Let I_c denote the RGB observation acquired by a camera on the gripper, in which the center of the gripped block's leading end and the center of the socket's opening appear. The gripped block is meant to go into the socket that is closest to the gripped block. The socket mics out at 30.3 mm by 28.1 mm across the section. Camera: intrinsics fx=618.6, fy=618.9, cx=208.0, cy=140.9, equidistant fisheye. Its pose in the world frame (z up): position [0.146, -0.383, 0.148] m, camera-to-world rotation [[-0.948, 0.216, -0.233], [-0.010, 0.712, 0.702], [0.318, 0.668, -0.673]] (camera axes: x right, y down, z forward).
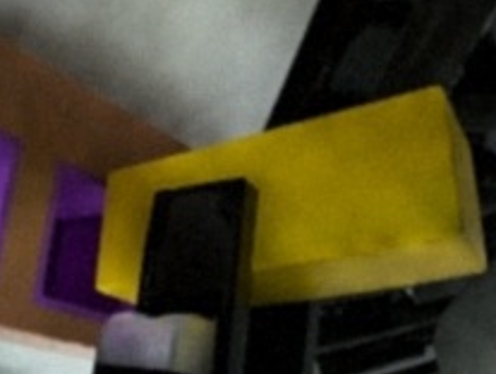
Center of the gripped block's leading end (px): (136, 246)
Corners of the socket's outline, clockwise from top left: (63, 170), (144, 207), (129, 320), (41, 295)
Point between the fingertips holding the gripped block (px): (242, 214)
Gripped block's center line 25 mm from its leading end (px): (224, 231)
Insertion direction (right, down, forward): [-0.78, 0.19, 0.60]
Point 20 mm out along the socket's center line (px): (156, 241)
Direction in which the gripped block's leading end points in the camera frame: [-0.84, 0.23, 0.49]
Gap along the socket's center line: 8 mm
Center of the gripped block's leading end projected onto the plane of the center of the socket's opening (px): (115, 248)
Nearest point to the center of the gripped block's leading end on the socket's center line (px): (118, 245)

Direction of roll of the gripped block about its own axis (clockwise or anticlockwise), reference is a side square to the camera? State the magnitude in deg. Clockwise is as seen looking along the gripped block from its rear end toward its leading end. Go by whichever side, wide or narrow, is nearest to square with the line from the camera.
23° clockwise

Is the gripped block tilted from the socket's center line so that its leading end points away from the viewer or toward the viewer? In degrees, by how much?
7° toward

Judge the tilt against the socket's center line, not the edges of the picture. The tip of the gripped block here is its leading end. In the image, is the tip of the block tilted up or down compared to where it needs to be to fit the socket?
down

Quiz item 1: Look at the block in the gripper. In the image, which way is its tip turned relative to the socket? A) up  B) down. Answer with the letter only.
B

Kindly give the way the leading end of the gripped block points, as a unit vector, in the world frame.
[0.73, 0.52, -0.45]

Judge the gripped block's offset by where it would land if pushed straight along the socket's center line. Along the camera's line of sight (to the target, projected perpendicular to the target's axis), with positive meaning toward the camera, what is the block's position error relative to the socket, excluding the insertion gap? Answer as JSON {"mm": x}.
{"mm": -6}

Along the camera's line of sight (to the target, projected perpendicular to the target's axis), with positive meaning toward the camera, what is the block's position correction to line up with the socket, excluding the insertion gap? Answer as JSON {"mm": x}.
{"mm": 6}
